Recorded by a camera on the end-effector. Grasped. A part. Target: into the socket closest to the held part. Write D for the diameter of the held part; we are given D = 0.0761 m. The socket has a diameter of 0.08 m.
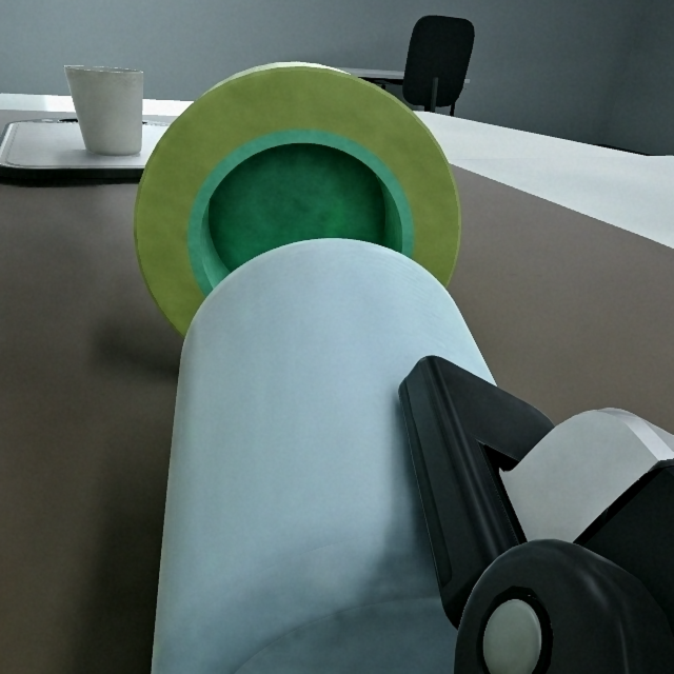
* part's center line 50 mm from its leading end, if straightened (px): (358, 536)
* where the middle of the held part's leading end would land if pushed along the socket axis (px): (306, 262)
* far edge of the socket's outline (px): (319, 335)
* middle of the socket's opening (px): (303, 249)

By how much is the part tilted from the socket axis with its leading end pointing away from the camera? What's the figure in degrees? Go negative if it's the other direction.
+4.7

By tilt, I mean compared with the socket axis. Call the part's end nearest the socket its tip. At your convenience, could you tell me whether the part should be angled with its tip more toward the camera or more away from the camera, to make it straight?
Toward

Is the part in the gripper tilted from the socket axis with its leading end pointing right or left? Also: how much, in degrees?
right, 0.1°
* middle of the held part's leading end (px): (328, 379)
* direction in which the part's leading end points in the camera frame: [-0.11, -0.43, 0.90]
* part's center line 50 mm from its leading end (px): (354, 521)
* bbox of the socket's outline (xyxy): [200, 143, 402, 336]

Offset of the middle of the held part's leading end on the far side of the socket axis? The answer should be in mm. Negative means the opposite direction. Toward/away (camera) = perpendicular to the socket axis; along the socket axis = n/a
+6
